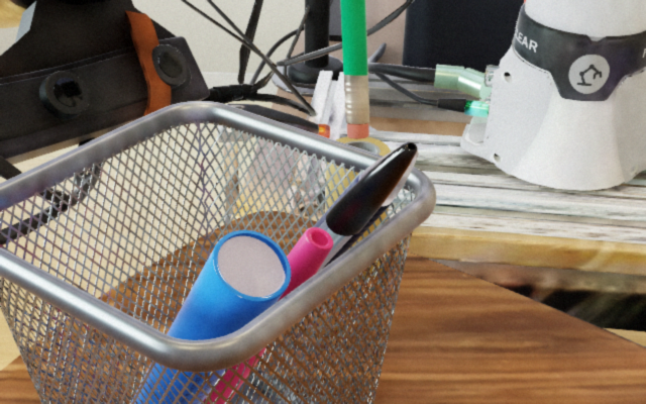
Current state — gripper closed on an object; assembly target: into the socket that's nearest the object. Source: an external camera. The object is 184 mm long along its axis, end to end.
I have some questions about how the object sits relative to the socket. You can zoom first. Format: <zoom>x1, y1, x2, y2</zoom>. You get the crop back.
<zoom>250, 60, 400, 210</zoom>
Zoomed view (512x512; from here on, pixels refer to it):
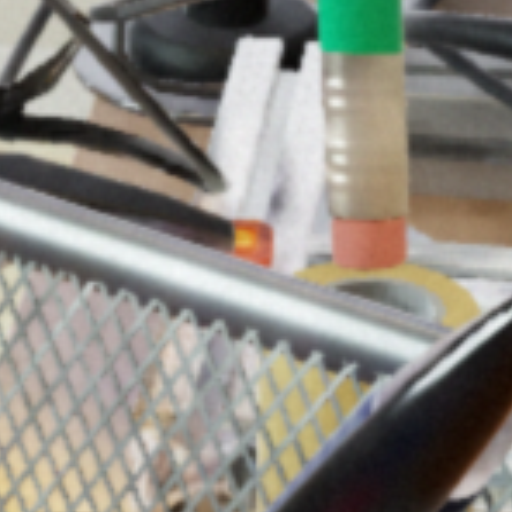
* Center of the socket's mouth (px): (369, 311)
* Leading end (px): (370, 266)
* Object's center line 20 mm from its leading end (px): (364, 96)
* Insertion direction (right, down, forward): [0.00, 0.84, 0.53]
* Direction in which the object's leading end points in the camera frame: [0.04, 0.95, 0.32]
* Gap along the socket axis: 6 mm
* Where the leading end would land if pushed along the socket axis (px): (368, 312)
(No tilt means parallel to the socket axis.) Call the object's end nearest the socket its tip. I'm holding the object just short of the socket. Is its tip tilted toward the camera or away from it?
Toward the camera.
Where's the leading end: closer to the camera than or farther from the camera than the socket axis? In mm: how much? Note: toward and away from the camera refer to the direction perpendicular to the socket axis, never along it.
0 mm
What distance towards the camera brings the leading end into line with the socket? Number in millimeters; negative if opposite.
0
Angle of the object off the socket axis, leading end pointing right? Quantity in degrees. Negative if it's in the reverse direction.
3.1
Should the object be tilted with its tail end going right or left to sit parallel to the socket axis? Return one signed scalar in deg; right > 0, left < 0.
3.1
